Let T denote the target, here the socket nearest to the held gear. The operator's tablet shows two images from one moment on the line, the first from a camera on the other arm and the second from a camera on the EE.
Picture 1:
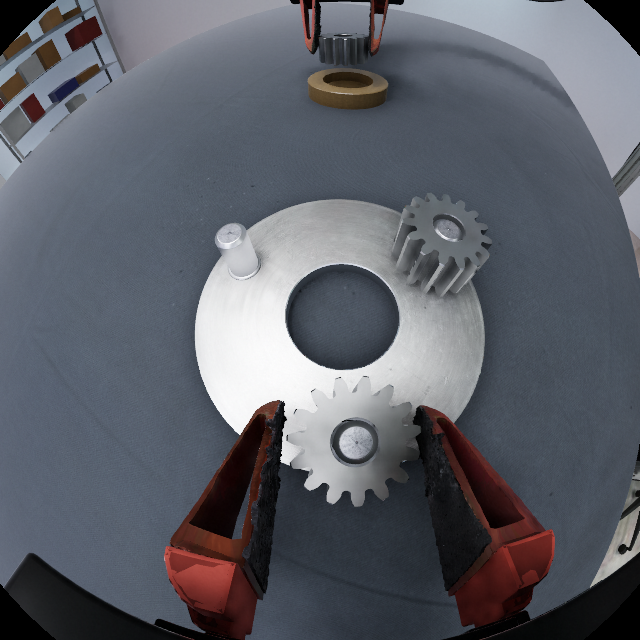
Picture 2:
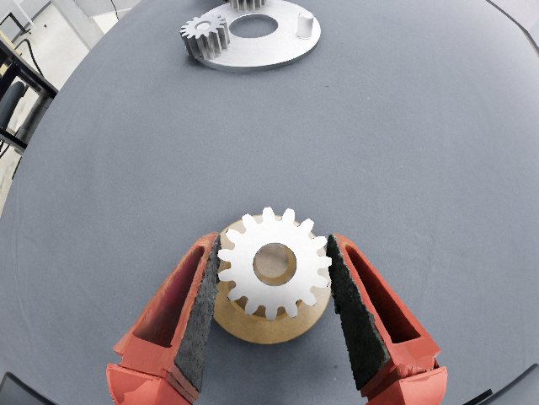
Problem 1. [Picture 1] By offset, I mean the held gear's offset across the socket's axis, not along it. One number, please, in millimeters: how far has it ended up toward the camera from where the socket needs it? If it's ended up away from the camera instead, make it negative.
+10.4 mm

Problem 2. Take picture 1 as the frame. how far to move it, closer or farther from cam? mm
farther, 10.4 mm

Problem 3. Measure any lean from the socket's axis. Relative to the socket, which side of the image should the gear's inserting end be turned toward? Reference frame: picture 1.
Left

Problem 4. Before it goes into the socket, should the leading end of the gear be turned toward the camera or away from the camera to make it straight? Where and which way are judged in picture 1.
away

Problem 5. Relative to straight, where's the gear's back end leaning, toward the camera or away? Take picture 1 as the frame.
It's leaning away from the camera.

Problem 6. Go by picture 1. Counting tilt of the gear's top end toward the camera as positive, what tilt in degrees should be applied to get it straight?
3°

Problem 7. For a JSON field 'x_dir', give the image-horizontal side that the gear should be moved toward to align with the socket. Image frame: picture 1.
right

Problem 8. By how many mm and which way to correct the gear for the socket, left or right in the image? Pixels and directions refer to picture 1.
4.2 mm right

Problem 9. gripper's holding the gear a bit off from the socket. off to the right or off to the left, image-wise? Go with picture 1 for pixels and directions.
to the left
